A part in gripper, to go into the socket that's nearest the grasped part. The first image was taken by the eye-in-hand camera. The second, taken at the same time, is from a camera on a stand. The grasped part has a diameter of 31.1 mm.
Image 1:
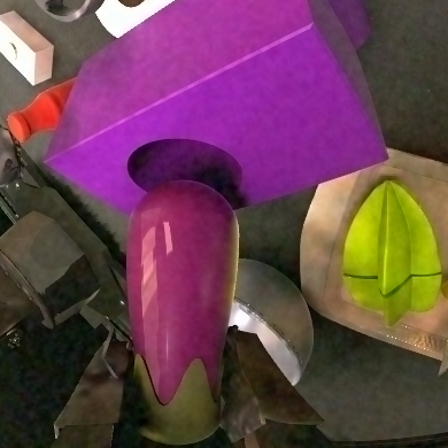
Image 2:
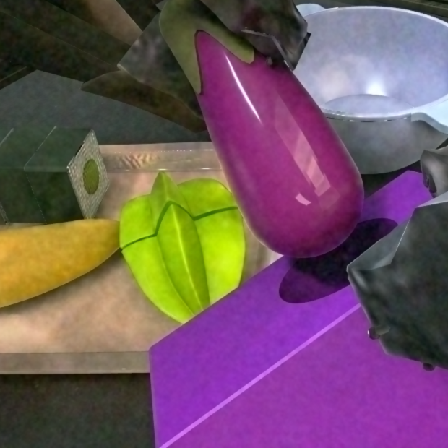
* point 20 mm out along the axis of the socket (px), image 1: (177, 236)
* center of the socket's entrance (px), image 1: (184, 175)
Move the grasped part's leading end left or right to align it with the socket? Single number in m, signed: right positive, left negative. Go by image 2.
0.0004
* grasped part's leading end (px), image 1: (185, 183)
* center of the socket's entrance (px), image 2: (337, 258)
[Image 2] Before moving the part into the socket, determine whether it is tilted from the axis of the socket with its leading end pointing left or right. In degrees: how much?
3 deg left
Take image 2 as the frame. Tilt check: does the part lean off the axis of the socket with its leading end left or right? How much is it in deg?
3 deg left
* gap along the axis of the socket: 0.0027 m
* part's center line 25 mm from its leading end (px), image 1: (181, 268)
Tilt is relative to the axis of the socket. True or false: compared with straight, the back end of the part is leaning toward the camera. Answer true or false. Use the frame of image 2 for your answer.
false
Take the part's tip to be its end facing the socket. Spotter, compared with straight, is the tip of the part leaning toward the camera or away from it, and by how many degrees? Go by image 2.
Toward the camera, 12°
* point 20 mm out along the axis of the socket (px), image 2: (297, 192)
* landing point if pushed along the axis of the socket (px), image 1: (186, 175)
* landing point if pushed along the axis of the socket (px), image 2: (336, 258)
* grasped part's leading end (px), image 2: (331, 249)
